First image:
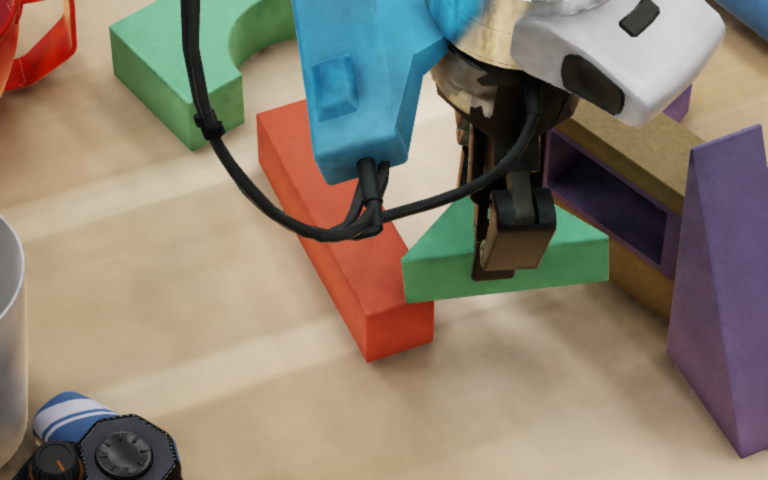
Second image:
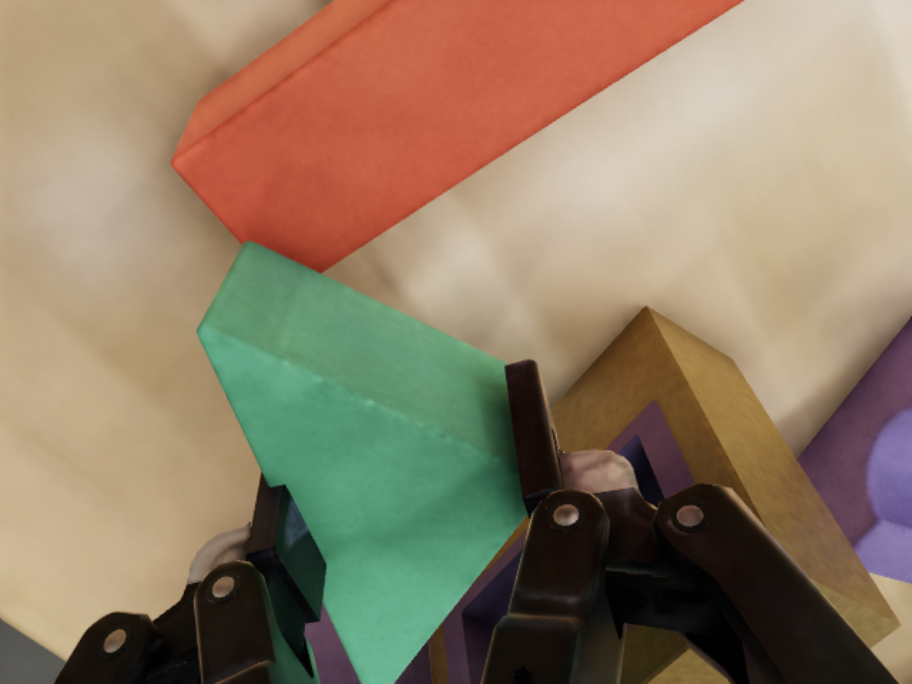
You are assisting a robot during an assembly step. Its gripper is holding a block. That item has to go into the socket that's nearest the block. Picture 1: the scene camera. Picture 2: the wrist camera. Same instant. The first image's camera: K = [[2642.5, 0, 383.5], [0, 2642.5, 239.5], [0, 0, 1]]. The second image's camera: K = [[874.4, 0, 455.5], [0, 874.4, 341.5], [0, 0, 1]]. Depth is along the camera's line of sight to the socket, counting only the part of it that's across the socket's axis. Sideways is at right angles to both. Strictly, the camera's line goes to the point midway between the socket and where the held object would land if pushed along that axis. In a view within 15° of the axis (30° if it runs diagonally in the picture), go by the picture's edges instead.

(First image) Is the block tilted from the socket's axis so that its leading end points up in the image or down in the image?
Up

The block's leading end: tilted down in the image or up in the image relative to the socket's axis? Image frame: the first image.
Up

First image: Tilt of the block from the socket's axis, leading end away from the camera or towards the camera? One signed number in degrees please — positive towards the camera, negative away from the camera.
+3.7

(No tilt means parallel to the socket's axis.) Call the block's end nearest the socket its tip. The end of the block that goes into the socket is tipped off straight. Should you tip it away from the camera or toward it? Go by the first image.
away

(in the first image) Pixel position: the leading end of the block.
(549, 221)

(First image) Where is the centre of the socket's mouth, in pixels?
(605, 198)

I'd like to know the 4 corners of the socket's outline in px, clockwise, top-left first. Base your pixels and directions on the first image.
(551, 130), (667, 212), (660, 266), (546, 184)

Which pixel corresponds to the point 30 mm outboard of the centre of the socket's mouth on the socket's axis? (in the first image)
(565, 230)

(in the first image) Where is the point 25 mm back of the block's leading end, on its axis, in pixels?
(518, 255)

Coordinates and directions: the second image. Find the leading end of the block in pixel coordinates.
(458, 543)

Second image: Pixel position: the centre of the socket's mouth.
(558, 587)

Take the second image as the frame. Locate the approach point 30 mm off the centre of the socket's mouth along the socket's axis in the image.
(460, 545)

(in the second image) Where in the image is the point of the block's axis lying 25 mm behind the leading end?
(358, 500)

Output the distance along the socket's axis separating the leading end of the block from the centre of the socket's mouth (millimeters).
36

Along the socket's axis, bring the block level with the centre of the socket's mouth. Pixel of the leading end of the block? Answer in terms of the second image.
(579, 595)

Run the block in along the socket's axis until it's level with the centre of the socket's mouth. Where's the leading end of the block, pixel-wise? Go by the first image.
(597, 182)
